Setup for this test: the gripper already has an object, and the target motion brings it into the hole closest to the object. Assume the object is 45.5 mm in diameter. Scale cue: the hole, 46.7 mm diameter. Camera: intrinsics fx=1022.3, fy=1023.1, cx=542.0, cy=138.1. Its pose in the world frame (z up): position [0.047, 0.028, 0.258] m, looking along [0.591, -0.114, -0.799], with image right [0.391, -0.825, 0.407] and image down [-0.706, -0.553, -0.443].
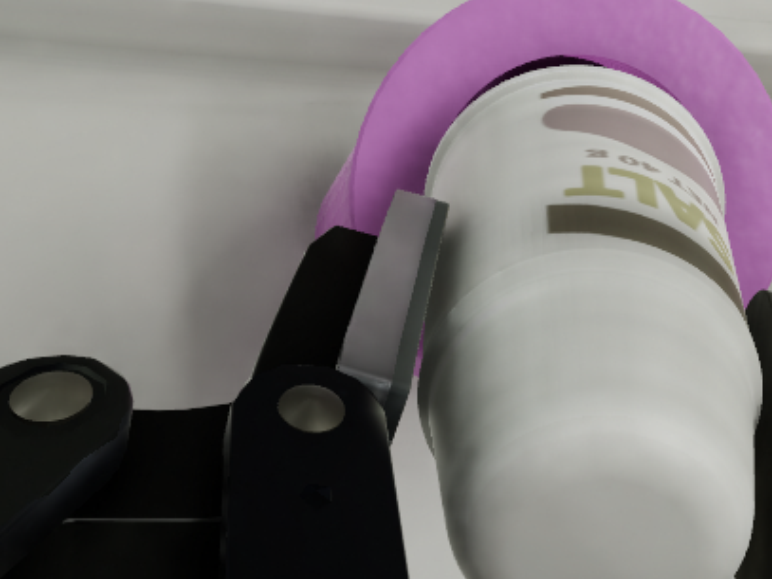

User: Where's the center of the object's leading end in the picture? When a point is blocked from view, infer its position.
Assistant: (573, 206)

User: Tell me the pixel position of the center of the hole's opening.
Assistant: (574, 198)

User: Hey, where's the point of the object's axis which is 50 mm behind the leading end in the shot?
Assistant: (590, 405)

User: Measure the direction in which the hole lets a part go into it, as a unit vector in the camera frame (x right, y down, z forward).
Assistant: [-0.09, -0.07, 0.99]

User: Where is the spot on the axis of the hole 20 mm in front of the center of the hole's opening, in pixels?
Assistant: (591, 217)

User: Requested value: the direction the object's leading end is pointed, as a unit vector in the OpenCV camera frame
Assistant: [-0.01, -0.37, 0.93]

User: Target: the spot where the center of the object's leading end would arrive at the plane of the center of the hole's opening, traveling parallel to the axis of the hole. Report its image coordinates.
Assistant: (566, 198)

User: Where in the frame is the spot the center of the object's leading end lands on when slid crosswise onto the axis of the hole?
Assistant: (582, 207)

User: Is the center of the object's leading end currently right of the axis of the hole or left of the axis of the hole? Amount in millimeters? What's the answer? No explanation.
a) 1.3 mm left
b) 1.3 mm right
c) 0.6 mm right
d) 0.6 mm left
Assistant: a

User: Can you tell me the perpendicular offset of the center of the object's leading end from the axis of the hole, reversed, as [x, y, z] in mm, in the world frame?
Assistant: [0.5, -1.1, 0.4]

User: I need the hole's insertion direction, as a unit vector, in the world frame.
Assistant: [0.60, 0.00, -0.80]

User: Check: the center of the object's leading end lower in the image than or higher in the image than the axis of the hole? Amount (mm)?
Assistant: higher, 0.1 mm

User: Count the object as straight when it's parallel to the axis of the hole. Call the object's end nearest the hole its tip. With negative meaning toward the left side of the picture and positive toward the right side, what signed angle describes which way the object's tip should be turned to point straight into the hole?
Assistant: -4.4°

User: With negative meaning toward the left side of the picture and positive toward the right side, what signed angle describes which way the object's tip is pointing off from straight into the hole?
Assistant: +4.4°

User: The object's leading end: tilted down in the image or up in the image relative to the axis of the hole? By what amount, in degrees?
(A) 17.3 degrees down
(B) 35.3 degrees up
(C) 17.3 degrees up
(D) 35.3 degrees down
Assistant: C

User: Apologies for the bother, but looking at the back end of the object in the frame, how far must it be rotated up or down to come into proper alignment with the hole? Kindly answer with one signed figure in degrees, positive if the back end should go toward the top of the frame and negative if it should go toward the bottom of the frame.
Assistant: +17.3°

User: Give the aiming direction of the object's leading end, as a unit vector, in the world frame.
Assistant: [0.81, 0.10, -0.58]
